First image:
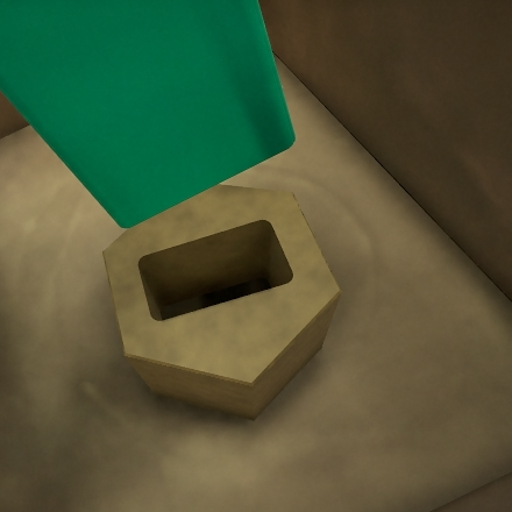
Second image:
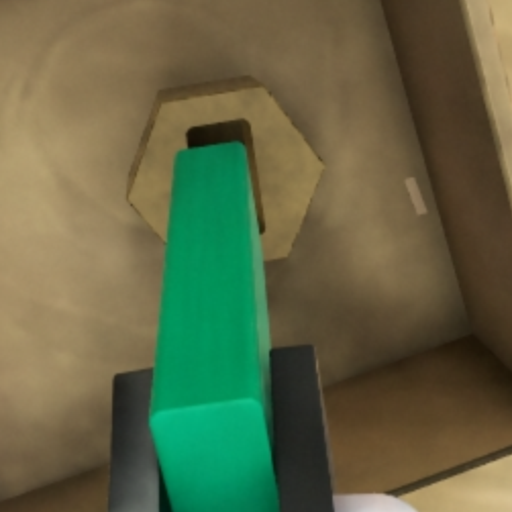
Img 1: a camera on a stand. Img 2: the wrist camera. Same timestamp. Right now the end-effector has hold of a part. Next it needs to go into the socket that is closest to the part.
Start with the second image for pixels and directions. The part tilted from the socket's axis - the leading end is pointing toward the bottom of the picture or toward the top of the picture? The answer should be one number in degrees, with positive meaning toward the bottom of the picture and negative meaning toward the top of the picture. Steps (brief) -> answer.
Leading end at [219, 206]
50 mm back along its center line: [220, 331]
If it were straight, that would be at [242, 266]
The difference has a component of 66.7 px toward the bottom of the picture
At about 5.62 px/mm, that's 66.7 / 5.62 = 11.9 mm
Its back end leans asin(11.9 / 50) = 14° that way, so its leading end points toward the top of the picture
Final answer: -14

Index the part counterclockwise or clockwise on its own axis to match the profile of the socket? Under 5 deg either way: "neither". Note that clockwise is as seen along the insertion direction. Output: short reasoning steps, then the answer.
Across its leading end, its midline runs from [185, 211] to [254, 201]
Matched to the socket, that would run from [185, 211] to [254, 202]
So it's rolled about 1° counterclockwise
Final answer: neither

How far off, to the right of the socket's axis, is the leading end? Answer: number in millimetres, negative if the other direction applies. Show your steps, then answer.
Leading end at [219, 206], socket at [226, 182]
Gap along the axis ≈ 29.4 mm
Pushed straight in, it lands at [210, 182]
Its miss has a component of 15.8 px left
Scale that way ≈ 4.05 px/mm
Offset = 15.8 / 4.05 = 3.9 mm
Final answer: -3.9
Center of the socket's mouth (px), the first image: [212, 268]
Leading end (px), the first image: [192, 158]
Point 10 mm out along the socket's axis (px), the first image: [207, 243]
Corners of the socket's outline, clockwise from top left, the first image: [136, 258], [268, 217], [296, 280], [152, 323]
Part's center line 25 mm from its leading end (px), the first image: [114, 14]
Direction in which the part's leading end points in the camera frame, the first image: [0.44, 0.46, 0.77]
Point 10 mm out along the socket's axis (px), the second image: [230, 190]
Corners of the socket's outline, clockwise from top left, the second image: [184, 128], [249, 117], [266, 234], [204, 245]
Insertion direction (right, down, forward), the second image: [-0.11, -0.32, 0.94]
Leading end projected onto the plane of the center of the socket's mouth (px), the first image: [209, 252]
